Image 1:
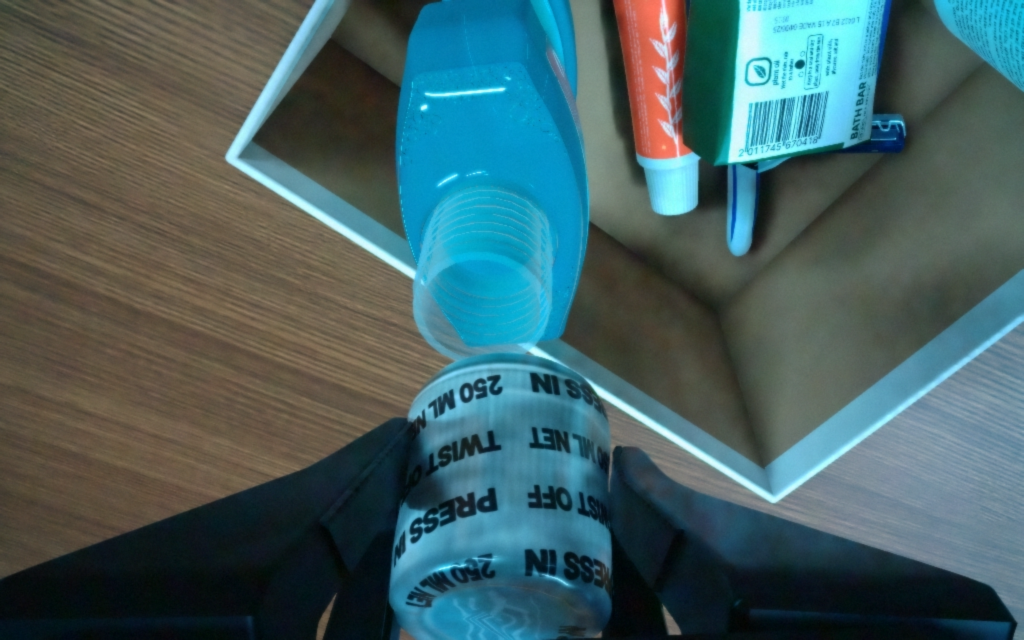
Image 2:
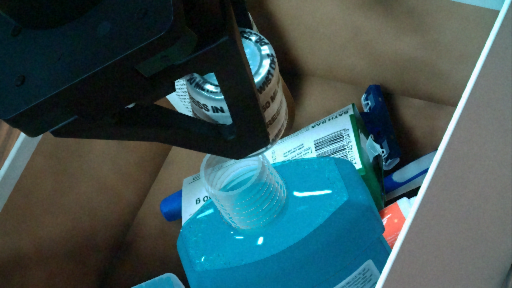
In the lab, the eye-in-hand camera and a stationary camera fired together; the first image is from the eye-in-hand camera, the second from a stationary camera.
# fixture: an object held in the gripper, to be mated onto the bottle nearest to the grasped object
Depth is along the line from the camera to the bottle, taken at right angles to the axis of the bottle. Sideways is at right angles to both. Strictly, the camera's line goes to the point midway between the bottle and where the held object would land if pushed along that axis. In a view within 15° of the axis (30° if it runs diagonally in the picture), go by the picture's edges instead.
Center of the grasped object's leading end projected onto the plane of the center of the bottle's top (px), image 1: (511, 360)

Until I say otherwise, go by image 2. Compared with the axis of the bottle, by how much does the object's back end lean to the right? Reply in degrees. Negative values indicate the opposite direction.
13

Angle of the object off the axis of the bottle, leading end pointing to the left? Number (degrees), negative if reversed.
13
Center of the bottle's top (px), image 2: (230, 166)
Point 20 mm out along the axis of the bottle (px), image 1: (472, 382)
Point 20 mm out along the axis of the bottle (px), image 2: (210, 137)
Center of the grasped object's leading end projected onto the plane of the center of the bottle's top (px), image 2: (255, 144)
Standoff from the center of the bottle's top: 13.6 mm
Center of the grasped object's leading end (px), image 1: (508, 409)

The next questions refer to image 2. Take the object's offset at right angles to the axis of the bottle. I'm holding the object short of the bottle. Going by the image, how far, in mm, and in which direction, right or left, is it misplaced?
11.6 mm, right

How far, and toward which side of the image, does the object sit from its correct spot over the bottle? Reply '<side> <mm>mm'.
right 11.6mm
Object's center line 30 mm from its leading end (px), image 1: (502, 577)
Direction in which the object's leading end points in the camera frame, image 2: [0.12, 0.58, 0.81]
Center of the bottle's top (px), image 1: (480, 311)
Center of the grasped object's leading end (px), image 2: (242, 124)

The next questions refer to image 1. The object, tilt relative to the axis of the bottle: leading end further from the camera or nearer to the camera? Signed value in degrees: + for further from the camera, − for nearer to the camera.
-13

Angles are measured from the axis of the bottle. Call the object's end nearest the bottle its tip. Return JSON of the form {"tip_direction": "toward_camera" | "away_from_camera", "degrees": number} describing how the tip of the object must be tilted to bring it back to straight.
{"tip_direction": "away_from_camera", "degrees": 13}
